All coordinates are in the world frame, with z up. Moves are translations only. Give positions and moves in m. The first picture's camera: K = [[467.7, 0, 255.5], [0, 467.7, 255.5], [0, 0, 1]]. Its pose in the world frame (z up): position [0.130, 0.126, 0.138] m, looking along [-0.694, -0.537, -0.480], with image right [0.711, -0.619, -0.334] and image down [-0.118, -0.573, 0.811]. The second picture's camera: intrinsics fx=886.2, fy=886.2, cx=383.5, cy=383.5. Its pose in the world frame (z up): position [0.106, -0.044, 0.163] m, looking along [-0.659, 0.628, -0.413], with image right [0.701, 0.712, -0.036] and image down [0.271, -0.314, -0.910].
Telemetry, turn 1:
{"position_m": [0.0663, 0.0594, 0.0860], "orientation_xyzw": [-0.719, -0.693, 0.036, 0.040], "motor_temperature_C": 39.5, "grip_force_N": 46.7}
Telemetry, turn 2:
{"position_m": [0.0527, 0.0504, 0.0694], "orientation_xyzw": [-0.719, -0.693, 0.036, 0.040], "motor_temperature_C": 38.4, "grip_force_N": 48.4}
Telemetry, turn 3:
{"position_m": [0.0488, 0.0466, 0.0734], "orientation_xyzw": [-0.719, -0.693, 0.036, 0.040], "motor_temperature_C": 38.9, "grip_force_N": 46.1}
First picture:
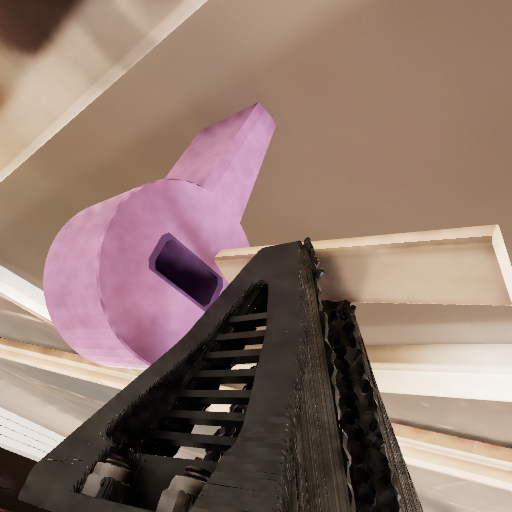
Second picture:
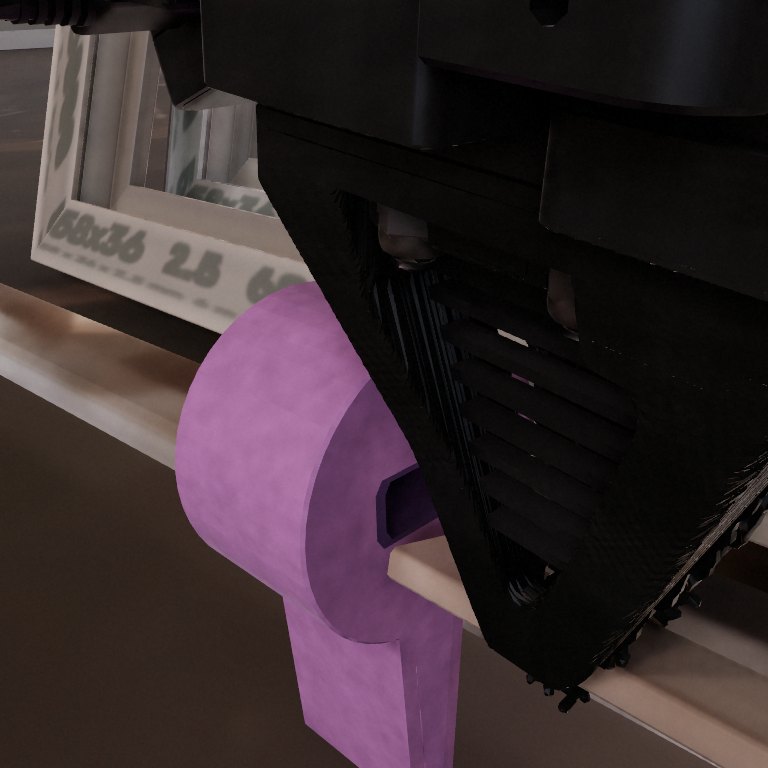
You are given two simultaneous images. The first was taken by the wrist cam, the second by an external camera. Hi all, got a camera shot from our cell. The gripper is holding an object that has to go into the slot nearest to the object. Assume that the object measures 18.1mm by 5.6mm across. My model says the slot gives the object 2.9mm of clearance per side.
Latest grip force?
46.1 N
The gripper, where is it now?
[0.0488, 0.0466, 0.0734]
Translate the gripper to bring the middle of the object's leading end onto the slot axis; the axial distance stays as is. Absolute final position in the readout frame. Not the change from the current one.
[0.0488, 0.0568, 0.0787]
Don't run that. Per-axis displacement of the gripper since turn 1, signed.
[-0.0175, -0.0128, -0.0126]
